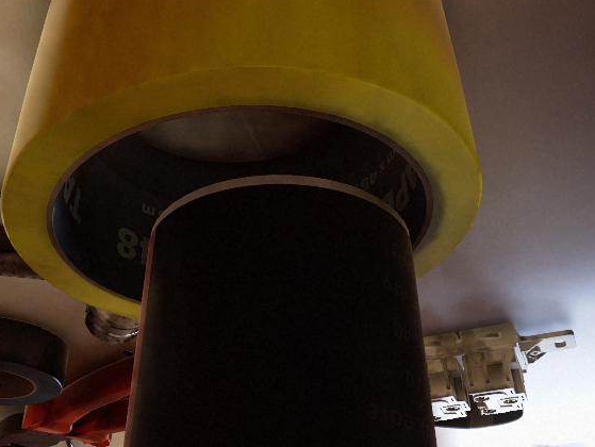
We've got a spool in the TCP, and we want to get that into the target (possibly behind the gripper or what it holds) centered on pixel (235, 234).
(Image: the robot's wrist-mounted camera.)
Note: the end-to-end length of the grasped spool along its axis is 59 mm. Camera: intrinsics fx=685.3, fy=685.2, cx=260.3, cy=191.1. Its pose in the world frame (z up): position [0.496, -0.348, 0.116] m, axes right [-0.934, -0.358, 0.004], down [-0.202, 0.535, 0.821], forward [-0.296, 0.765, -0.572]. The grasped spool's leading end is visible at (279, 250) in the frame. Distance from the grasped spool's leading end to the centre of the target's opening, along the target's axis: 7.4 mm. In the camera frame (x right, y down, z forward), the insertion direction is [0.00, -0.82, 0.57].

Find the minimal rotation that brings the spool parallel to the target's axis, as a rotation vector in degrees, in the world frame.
[0, -1, 0]
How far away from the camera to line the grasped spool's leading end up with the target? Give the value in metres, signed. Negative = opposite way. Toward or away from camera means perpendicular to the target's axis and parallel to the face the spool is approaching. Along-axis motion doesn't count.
0.0058
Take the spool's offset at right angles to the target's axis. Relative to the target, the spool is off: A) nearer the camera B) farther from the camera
A
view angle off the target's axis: 58.7°
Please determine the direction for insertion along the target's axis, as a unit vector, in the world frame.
[0.00, 0.00, -1.00]
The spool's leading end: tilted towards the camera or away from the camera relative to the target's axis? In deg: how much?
0.0°
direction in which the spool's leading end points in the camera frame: [0.02, -0.82, 0.57]
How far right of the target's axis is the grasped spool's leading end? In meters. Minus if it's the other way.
0.0090
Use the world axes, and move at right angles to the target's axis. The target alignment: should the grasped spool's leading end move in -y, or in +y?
+y
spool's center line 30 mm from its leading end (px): (279, 399)
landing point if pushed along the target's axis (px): (278, 219)
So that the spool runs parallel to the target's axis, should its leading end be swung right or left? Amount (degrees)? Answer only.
left, 1.1°
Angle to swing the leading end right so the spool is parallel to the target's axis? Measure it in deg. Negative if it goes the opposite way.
-1.1
